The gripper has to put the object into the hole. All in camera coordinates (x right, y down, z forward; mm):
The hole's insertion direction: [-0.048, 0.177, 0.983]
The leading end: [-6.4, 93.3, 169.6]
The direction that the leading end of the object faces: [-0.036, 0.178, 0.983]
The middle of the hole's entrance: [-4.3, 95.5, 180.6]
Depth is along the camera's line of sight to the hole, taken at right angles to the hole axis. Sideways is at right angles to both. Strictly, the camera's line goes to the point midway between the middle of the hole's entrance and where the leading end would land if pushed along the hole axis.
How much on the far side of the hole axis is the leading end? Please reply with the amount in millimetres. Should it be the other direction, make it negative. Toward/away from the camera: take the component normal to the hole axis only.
0
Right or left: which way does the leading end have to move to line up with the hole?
right
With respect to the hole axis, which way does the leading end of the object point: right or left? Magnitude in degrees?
right, 1 degree
